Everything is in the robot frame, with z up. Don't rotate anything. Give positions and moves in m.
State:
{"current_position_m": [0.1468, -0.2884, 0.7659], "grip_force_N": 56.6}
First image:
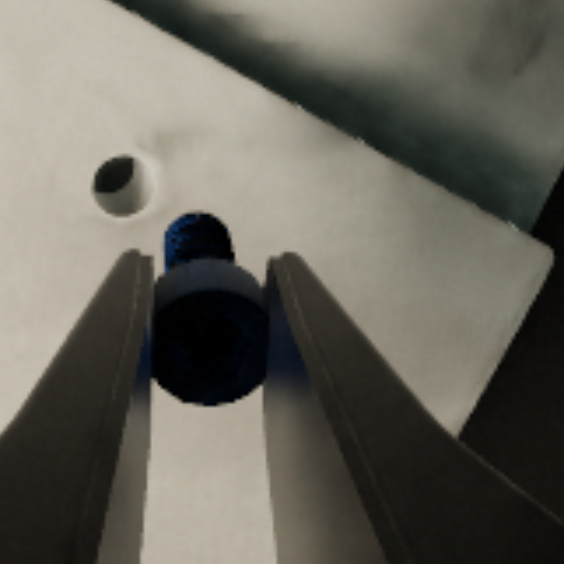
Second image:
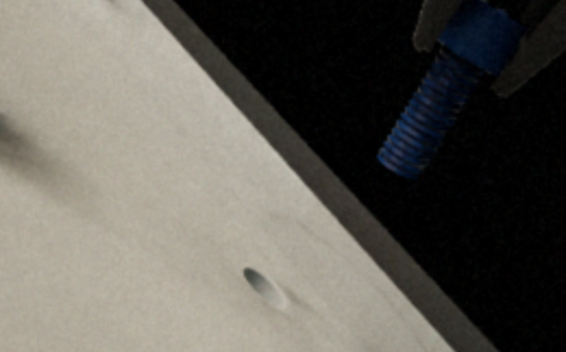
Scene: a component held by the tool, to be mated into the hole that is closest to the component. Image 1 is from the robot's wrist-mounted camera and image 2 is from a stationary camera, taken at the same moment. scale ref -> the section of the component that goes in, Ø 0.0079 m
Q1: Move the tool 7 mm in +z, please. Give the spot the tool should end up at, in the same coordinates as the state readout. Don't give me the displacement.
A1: [0.1468, -0.2884, 0.7729]
